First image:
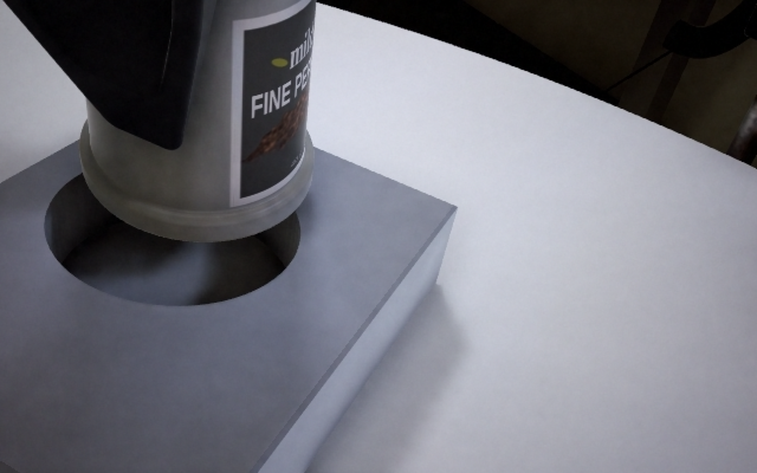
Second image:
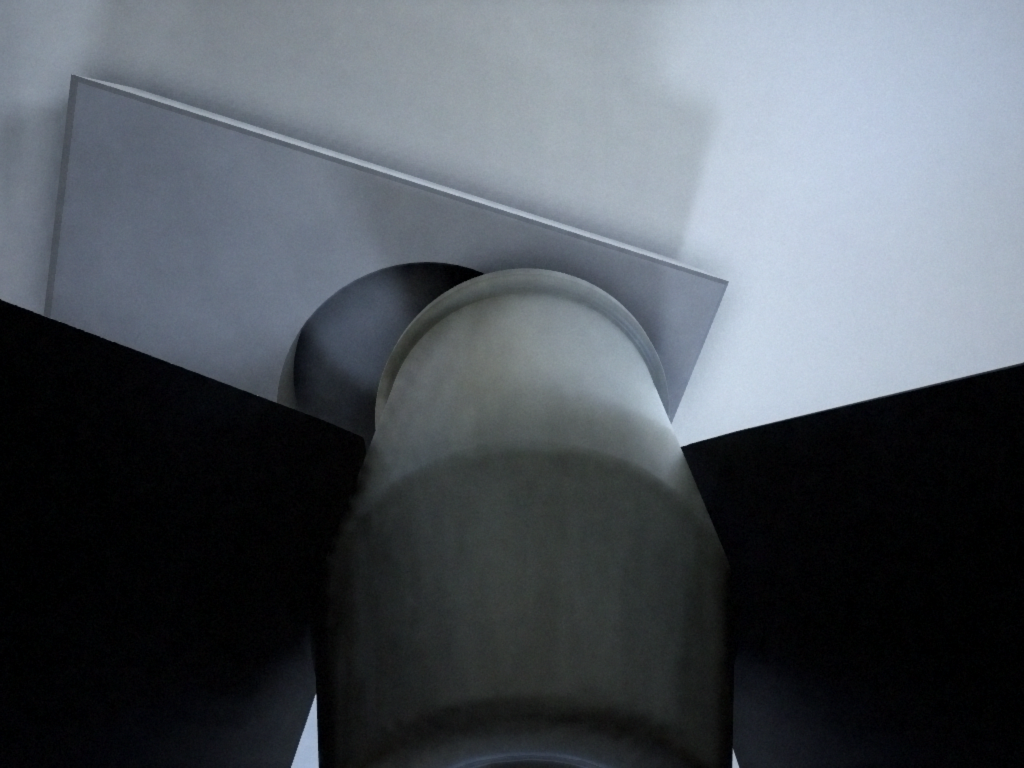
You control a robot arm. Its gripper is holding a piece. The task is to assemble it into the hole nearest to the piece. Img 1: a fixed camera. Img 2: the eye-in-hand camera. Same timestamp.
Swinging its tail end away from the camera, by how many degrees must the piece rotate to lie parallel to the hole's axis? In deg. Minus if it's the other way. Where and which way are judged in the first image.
+8
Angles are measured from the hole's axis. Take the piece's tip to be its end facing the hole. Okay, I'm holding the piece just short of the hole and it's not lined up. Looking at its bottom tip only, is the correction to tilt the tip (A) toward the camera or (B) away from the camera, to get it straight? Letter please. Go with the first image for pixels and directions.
A
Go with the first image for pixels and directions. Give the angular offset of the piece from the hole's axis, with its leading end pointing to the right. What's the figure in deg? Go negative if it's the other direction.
+1
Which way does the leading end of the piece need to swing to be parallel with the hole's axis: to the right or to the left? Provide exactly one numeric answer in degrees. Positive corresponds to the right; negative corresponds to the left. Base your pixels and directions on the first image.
-1
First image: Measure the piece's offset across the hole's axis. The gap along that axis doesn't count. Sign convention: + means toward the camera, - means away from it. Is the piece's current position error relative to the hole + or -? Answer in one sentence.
The error is -.
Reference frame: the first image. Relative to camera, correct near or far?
Near
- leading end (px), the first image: (200, 163)
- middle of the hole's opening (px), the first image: (177, 220)
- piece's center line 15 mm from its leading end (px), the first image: (200, 105)
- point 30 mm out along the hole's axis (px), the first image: (177, 82)
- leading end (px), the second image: (521, 411)
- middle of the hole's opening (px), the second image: (426, 411)
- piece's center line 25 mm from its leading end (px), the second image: (525, 490)
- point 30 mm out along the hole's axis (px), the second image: (434, 501)
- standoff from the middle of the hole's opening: 4 mm
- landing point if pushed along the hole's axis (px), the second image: (517, 403)
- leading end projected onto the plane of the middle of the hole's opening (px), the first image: (200, 178)
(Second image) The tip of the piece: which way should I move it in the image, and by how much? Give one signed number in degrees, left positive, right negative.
9°
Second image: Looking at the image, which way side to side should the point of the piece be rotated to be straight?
Left
